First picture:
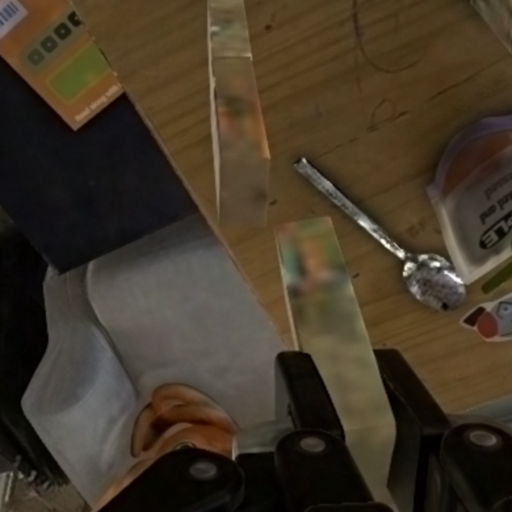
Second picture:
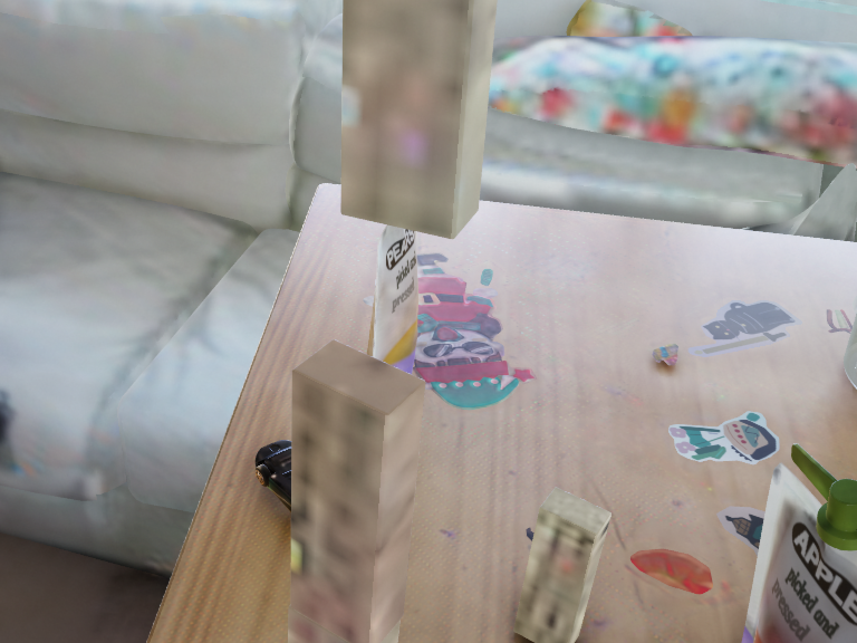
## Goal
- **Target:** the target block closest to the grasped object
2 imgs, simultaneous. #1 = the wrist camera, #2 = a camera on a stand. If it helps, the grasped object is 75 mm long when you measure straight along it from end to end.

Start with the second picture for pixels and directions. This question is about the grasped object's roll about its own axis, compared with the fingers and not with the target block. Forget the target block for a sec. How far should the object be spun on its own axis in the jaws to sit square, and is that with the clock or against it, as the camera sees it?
11 degrees with the clock
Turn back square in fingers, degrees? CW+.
+11°
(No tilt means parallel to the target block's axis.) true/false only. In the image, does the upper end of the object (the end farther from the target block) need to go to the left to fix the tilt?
false
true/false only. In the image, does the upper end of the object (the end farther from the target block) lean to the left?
true
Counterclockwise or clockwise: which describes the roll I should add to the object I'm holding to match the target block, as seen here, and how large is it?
Clockwise, 10°.
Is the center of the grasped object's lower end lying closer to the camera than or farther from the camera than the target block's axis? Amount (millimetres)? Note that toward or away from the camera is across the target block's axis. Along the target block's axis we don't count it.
farther, 12.7 mm
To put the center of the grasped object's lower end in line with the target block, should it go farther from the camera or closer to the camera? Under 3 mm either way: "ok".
closer
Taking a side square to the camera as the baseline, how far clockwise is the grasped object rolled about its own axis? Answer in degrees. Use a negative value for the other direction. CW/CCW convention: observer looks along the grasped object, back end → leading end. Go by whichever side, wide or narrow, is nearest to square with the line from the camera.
+22
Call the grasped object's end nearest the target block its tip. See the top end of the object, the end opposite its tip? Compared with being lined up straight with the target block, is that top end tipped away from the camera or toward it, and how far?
Away from the camera, 2 degrees.
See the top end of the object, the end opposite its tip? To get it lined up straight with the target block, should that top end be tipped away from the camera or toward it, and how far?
Toward the camera, 2 degrees.
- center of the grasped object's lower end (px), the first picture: x=306, y=257
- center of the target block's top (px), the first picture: x=243, y=194
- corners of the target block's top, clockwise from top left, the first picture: x=219, y=158, x=271, y=157, x=266, y=227, x=218, y=228
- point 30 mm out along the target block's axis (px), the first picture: x=250, y=252
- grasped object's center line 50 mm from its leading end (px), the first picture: x=338, y=382
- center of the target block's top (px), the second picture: x=359, y=374
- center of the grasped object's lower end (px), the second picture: x=410, y=213
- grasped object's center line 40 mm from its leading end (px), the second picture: x=418, y=17
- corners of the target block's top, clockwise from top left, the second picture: x=289, y=369, x=333, y=337, x=428, y=380, x=388, y=416
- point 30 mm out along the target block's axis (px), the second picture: x=365, y=253
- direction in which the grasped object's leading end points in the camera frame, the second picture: [-0.05, 0.85, 0.53]
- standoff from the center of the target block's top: 32.6 mm
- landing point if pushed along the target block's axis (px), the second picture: x=399, y=342
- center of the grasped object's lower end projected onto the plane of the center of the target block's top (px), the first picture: x=293, y=194
